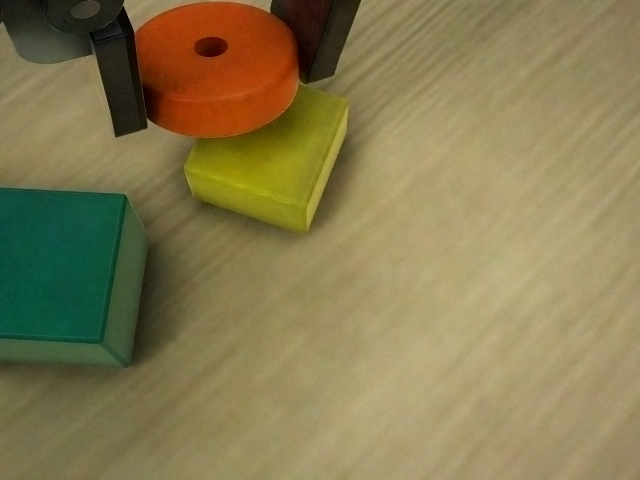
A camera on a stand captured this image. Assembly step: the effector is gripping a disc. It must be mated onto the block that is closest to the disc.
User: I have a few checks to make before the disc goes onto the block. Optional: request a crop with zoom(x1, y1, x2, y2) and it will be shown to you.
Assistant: zoom(60, 0, 450, 390)
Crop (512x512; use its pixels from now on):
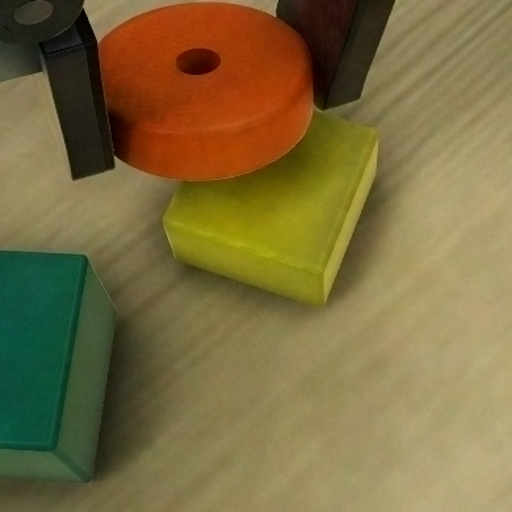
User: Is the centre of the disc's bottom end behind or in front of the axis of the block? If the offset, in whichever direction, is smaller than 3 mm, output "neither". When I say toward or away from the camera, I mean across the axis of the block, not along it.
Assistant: Behind
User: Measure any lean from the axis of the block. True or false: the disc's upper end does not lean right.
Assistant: false
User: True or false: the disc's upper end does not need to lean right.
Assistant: true
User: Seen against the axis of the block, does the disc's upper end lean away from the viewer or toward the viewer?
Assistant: Away
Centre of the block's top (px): [272, 173]
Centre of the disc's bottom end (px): [205, 111]
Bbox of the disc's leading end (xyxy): [95, 49, 313, 184]
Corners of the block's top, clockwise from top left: [226, 80], [381, 128], [322, 275], [158, 221]
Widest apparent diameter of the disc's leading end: 218 px
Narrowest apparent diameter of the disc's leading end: 133 px
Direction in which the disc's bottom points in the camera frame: [-0.01, 0.65, 0.76]
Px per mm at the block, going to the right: 5.5
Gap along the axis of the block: 12.4 mm
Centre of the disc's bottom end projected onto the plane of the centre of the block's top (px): [213, 150]
